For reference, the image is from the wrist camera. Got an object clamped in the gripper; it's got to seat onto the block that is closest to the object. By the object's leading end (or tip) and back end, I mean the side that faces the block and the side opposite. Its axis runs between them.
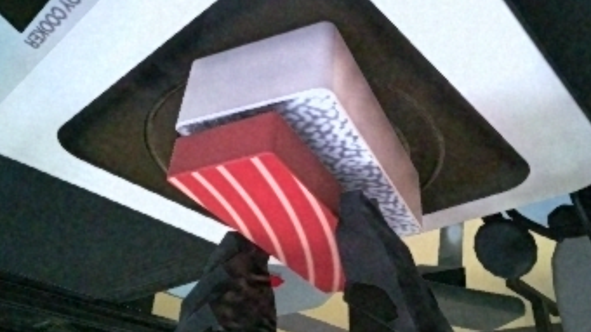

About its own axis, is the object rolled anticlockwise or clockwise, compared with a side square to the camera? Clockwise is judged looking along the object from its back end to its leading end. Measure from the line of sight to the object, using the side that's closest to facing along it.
anticlockwise

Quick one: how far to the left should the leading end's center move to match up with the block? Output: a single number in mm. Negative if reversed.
-2.4

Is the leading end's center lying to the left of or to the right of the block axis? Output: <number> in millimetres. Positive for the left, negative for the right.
2.4

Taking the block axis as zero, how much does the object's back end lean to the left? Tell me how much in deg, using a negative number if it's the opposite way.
-1

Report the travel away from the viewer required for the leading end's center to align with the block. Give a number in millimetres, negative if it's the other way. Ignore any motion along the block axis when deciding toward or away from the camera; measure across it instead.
-2.4
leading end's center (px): (306, 204)
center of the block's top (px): (316, 189)
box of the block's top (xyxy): [168, 84, 426, 249]
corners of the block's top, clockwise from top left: (168, 127), (327, 84), (426, 235), (310, 249)
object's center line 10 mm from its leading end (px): (304, 240)
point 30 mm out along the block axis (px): (310, 308)
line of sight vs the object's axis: 63 deg
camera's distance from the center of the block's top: 12.5 cm
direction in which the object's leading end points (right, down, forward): [0.05, -0.81, 0.59]
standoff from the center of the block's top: 3.2 mm
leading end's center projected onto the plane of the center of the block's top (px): (307, 193)
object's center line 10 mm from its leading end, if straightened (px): (304, 240)
